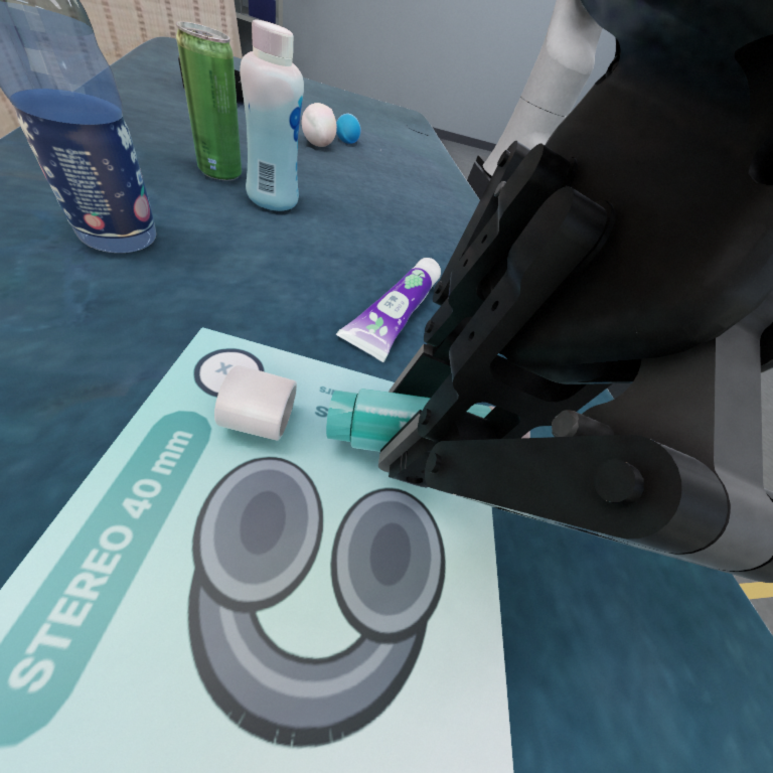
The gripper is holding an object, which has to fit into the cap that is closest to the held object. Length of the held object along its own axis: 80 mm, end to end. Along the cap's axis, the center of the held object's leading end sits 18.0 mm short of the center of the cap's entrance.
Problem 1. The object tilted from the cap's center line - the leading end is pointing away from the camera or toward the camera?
away
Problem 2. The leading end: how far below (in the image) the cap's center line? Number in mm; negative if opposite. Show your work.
Leading end at [332, 414], cap at [288, 410]
Gap along the axis ≈ 18.0 mm
Pushed straight in, it lands at [290, 403]
Its miss has a component of 7.9 px up in the image
Scale that way ≈ 2.41 px/mm
Offset = 7.9 / 2.41 = 3.3 mm
Answer: -3.3
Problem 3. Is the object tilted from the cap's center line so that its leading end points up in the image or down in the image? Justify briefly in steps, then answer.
Leading end at [332, 414]
20 mm back along its center line: [378, 420]
If it were straight, that would be at [376, 426]
The difference has a component of 5.5 px up in the image
At about 2.33 px/mm, that's 5.5 / 2.33 = 2.4 mm
Its rear end leans asin(2.4 / 20) = 7° that way, so its leading end points down in the image
Answer: down
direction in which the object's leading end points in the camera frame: [-0.99, -0.14, 0.02]
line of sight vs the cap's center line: 83 degrees
